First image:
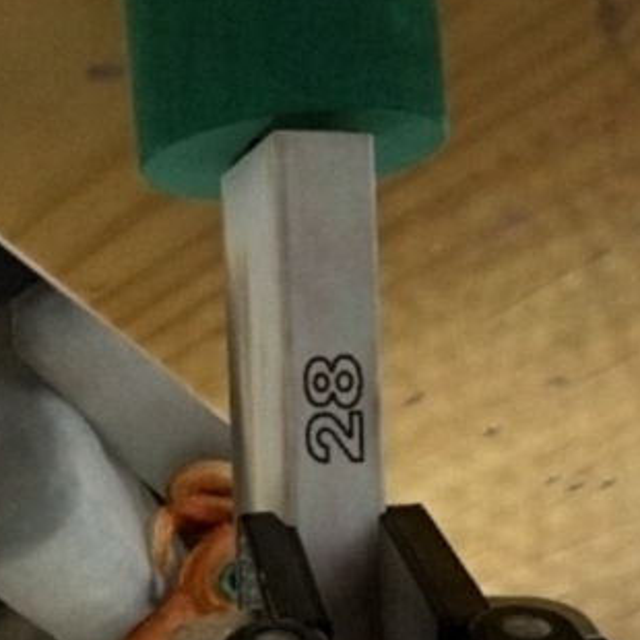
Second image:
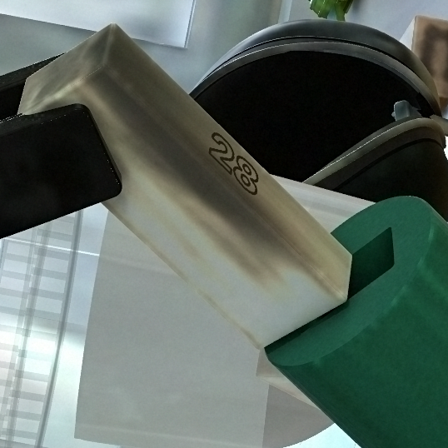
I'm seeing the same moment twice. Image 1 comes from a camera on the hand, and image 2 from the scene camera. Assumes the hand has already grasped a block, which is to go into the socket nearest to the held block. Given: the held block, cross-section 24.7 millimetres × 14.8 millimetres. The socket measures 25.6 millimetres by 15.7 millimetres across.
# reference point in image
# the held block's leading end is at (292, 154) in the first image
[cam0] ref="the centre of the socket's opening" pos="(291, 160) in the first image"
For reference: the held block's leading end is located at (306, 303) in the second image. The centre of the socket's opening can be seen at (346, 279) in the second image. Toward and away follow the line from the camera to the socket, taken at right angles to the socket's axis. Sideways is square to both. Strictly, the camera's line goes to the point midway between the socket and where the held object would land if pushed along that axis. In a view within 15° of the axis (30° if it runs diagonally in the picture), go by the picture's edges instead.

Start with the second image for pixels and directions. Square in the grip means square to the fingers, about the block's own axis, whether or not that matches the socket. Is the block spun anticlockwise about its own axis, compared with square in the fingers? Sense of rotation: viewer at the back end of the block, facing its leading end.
no
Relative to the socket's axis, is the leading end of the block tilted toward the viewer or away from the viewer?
away
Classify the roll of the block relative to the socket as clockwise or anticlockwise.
clockwise
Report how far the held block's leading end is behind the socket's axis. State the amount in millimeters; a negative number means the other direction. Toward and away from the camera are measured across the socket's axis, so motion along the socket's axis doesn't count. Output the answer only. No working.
2.0
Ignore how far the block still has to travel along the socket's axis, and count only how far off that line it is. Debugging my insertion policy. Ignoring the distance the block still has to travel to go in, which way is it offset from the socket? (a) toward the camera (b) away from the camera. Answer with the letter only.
b
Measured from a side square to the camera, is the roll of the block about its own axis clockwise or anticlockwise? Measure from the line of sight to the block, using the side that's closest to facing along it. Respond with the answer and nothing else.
clockwise
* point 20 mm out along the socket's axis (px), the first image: (303, 291)
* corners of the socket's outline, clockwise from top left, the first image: (251, 138), (361, 129), (325, 179), (230, 186)
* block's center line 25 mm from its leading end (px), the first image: (298, 329)
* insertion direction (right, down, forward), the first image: [-0.09, -1.00, -0.03]
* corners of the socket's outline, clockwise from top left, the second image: (298, 293), (391, 225), (394, 265), (300, 334)
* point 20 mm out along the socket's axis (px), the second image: (282, 218)
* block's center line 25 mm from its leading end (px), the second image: (228, 229)
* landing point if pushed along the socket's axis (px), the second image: (311, 309)
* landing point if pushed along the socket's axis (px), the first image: (291, 141)
